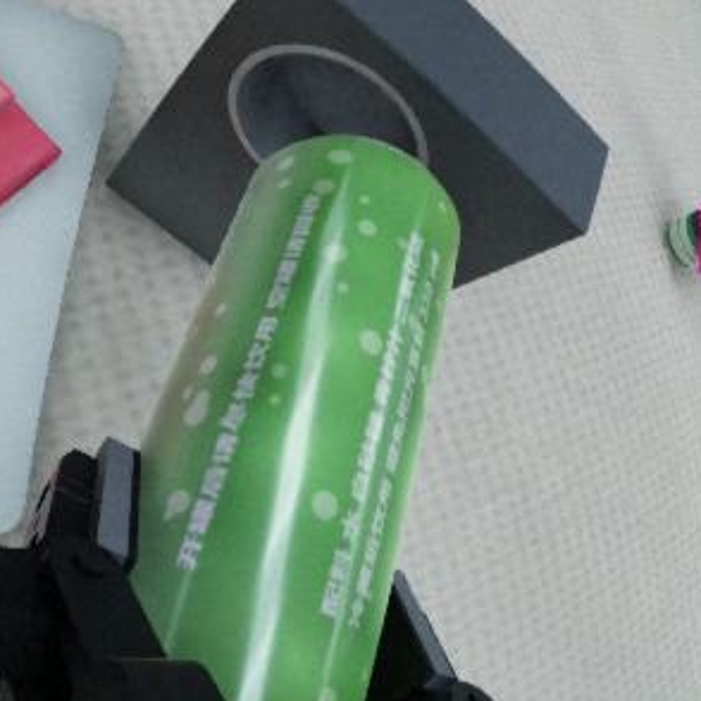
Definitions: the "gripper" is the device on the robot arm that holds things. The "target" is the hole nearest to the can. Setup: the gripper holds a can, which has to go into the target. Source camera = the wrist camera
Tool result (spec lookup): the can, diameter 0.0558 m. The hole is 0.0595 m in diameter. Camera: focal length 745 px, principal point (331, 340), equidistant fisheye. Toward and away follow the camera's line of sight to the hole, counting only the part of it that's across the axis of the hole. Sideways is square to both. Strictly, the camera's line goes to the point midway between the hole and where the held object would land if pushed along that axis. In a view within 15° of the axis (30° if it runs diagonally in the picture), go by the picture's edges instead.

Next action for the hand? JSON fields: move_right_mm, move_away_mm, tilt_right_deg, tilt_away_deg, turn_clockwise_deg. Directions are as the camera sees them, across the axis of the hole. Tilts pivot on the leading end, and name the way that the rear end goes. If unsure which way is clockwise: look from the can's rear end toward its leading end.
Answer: {"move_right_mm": -18.1, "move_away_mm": 14.6, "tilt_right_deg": -8, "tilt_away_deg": 7, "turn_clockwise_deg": 0}

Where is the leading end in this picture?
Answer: (357, 204)

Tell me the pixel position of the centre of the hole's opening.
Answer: (324, 134)

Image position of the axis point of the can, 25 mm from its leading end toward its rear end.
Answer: (335, 275)

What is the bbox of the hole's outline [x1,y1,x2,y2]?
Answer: [236, 53, 417, 206]

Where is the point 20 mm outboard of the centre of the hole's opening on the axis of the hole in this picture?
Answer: (295, 179)

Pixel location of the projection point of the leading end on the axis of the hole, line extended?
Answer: (283, 197)

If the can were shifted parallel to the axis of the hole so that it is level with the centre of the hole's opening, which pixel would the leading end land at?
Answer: (394, 138)
